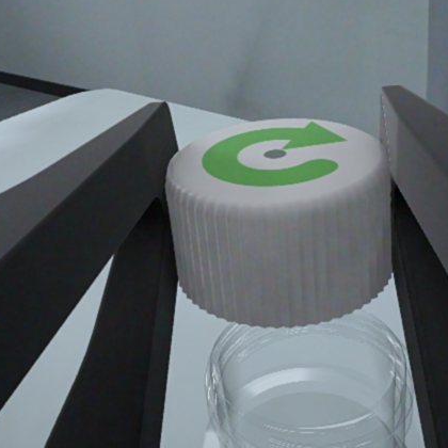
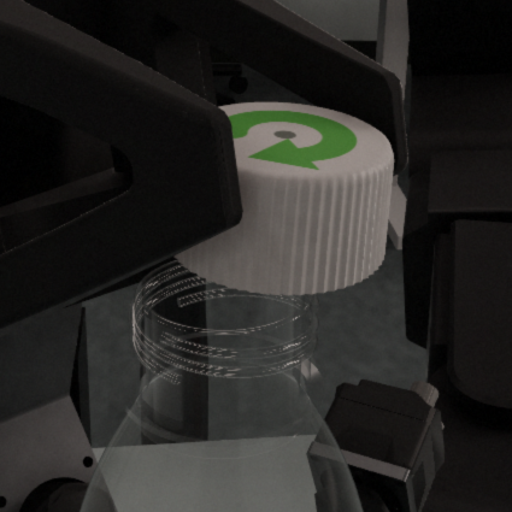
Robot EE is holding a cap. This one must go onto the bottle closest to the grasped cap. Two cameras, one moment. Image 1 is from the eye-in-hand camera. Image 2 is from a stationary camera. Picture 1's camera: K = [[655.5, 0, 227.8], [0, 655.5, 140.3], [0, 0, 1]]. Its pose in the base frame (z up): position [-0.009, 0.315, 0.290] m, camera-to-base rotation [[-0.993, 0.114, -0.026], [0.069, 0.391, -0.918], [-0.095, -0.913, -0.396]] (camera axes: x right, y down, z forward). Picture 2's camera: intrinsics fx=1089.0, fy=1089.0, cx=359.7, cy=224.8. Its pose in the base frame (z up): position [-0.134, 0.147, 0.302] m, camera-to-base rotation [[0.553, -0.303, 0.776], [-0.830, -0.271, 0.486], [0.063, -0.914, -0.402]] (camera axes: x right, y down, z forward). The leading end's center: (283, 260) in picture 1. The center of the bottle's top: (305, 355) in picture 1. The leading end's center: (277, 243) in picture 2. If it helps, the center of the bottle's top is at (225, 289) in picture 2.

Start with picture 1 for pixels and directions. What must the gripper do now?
Move the cap 2.2 mm to the right and 8.7 mm nearer to the camera. Then guide it straight on.

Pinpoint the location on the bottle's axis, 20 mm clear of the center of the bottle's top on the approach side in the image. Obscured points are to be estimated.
(297, 233)

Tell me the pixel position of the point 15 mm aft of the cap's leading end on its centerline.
(276, 167)

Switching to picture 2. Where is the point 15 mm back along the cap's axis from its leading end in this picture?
(284, 148)

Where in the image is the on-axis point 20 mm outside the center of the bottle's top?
(227, 168)

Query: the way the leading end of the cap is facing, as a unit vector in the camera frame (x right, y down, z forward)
[-0.09, 0.90, 0.42]

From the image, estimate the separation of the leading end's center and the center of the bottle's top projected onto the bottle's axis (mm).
10.2 mm

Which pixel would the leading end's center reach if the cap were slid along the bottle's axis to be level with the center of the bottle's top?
(275, 304)

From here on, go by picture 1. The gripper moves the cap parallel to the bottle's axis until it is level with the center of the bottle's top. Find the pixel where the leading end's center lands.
(287, 316)

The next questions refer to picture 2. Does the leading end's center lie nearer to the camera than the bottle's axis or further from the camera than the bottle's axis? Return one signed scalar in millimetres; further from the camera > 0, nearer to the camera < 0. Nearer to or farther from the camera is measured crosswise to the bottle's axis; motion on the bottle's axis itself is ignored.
-4.6

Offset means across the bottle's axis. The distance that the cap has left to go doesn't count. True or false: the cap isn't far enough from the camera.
True
